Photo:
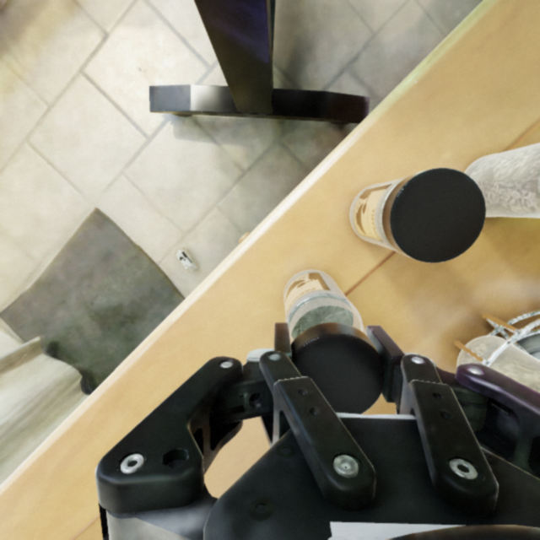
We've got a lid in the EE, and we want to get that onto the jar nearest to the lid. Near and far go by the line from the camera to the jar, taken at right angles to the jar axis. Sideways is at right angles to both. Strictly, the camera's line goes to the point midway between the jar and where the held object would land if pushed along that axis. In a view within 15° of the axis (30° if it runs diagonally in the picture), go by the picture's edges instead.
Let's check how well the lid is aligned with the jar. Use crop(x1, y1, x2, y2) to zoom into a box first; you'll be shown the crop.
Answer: crop(210, 250, 400, 440)
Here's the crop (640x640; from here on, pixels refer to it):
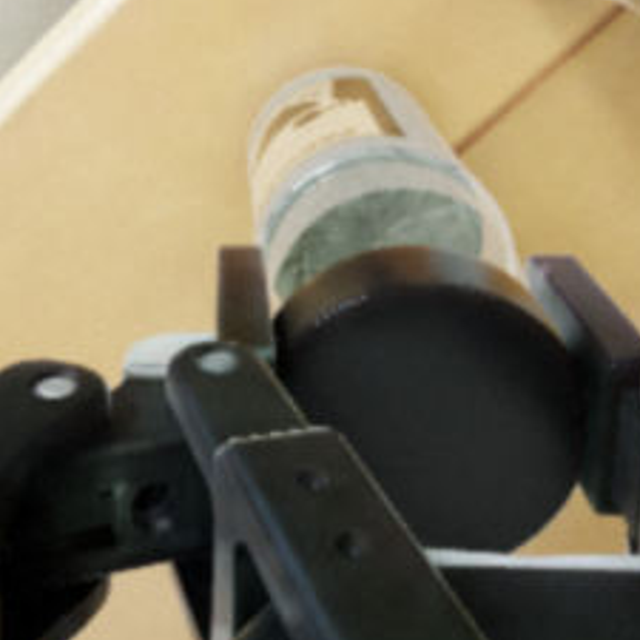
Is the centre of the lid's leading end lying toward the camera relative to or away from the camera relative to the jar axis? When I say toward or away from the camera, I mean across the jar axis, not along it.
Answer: away
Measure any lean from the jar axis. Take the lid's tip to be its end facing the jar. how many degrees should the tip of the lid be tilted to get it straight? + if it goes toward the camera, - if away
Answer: -3°
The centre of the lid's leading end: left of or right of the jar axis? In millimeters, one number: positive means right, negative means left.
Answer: -3
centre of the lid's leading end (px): (407, 387)
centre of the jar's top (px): (385, 276)
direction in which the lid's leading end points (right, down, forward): [0.03, -0.26, 0.97]
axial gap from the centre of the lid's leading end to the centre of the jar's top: 26 mm
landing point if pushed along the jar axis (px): (381, 310)
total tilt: 4°
